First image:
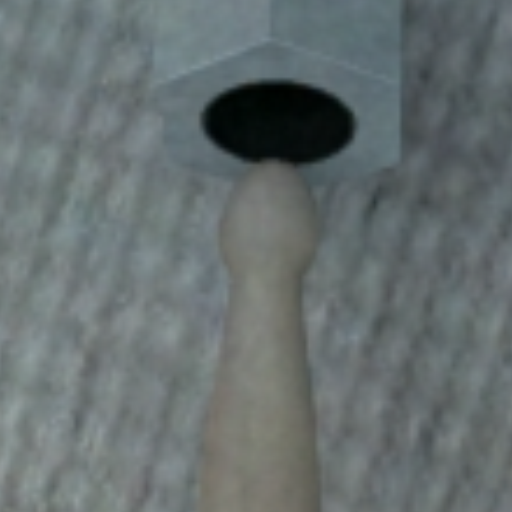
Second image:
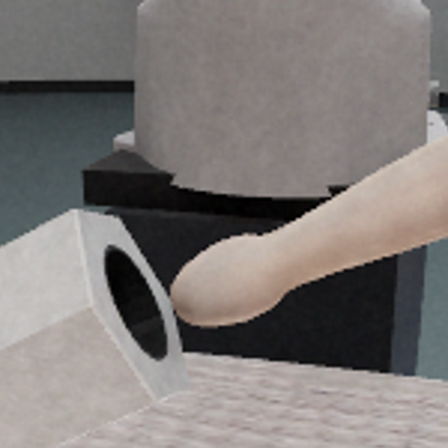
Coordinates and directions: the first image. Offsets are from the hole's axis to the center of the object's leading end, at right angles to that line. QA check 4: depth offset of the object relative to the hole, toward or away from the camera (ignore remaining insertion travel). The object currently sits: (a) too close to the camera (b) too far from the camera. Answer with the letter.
b
